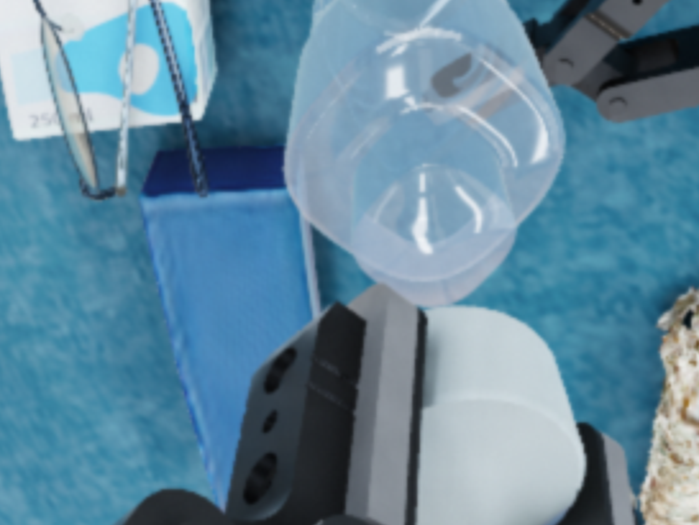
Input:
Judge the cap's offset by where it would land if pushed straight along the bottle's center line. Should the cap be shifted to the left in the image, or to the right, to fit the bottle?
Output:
It should be shifted to the right.
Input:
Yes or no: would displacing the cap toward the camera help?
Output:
Yes
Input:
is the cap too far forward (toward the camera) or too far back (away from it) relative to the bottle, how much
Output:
too far back, 7.5 mm
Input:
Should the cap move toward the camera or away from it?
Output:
toward
